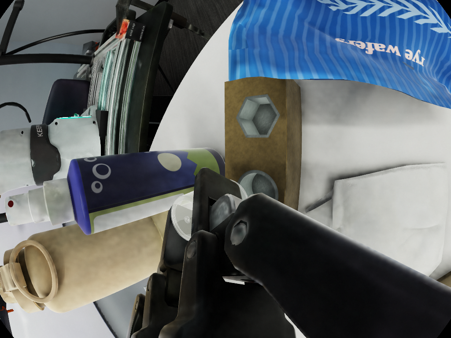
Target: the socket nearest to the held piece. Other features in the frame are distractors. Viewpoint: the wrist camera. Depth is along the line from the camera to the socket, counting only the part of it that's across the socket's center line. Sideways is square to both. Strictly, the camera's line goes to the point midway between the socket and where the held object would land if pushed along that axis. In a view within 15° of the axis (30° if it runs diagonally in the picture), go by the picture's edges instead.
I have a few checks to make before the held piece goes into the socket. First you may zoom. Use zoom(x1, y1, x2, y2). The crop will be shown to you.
zoom(150, 130, 300, 280)
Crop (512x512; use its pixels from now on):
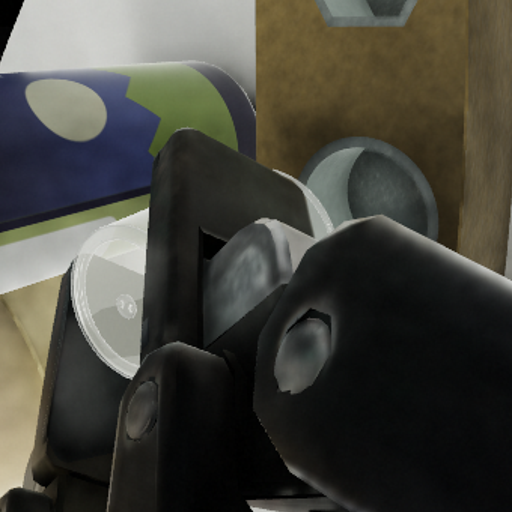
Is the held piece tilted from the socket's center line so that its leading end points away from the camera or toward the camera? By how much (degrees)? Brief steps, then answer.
Leading end at (263, 249)
30 mm back along its center line: (140, 300)
If it were straight, that would be at (127, 307)
The difference has a component of 13.7 px toward the camera
At about 4.67 px/mm, that's 13.7 / 4.67 = 2.9 mm
Its tail end leans asin(2.9 / 30) = 6° that way, so its leading end points away from the camera
So: away, 6 degrees
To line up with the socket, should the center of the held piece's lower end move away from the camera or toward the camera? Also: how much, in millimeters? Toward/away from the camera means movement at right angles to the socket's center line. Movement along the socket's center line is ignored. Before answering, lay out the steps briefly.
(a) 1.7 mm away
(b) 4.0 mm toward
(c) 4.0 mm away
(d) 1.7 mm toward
Leading end at (263, 249), socket at (361, 217)
Gap along the axis ≈ 29.9 mm
Pushed straight in, it lands at (350, 210)
Its miss has a component of 7.2 px away from the camera
Scale that way ≈ 4.25 px/mm
Offset = 7.2 / 4.25 = 1.7 mm
So: d
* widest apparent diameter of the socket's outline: 141 px
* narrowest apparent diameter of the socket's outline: 121 px
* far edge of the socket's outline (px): (309, 242)
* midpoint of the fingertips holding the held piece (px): (176, 230)
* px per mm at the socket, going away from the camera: 4.3
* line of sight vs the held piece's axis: 34 degrees
